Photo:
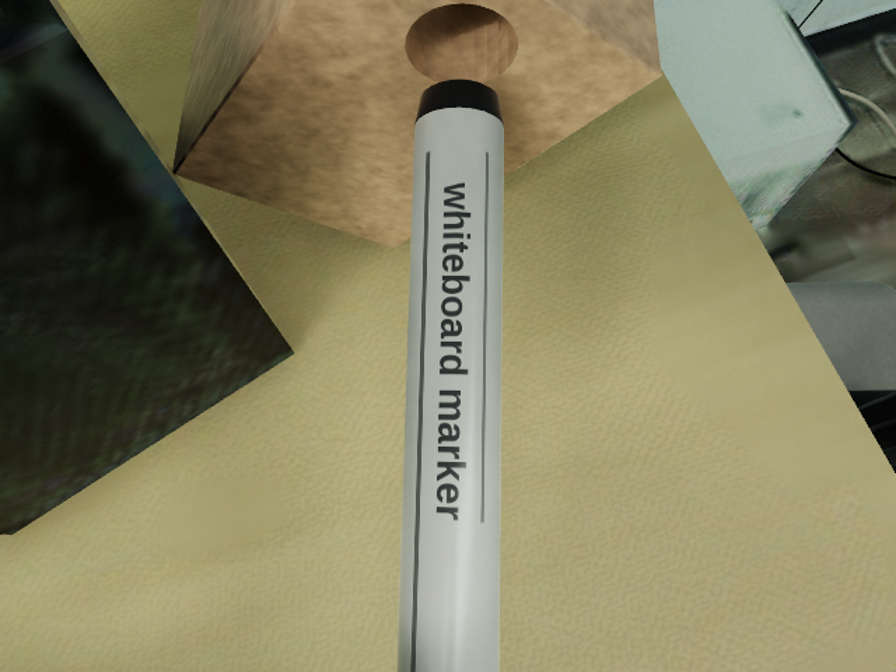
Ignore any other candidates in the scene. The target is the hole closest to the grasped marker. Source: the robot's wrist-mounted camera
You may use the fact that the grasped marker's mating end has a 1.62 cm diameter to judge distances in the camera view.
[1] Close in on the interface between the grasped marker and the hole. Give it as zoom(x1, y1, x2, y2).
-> zoom(200, 0, 710, 510)
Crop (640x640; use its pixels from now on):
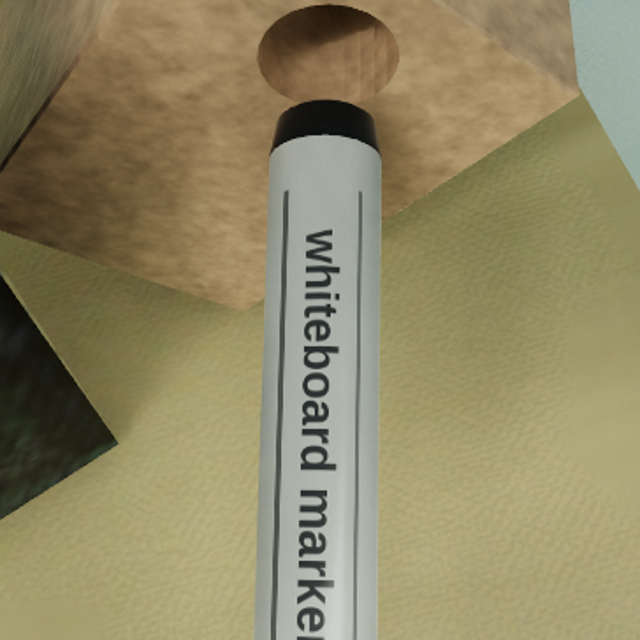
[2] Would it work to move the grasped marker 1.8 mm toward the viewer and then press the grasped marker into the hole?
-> No. Swing the grasped marker's tail end 9° toward the viewer, pivoting on its leading end. Then make that move, and push it straight in.
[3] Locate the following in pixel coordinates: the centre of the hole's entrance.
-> (328, 59)
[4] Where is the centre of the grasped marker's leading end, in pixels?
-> (326, 121)
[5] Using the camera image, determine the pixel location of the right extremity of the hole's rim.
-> (399, 59)
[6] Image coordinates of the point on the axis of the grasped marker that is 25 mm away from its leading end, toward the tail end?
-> (322, 285)
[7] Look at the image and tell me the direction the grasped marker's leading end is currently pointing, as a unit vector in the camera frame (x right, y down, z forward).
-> [0.02, -0.98, 0.18]
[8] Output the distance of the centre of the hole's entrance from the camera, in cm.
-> 13.8 cm
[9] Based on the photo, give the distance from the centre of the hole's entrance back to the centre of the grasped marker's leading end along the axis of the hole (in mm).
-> 9.4
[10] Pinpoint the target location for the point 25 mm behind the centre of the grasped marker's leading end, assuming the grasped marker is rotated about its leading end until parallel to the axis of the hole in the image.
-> (325, 273)
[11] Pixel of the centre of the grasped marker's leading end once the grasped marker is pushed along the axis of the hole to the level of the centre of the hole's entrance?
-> (326, 68)
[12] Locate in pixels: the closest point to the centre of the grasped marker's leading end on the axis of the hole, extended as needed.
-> (327, 112)
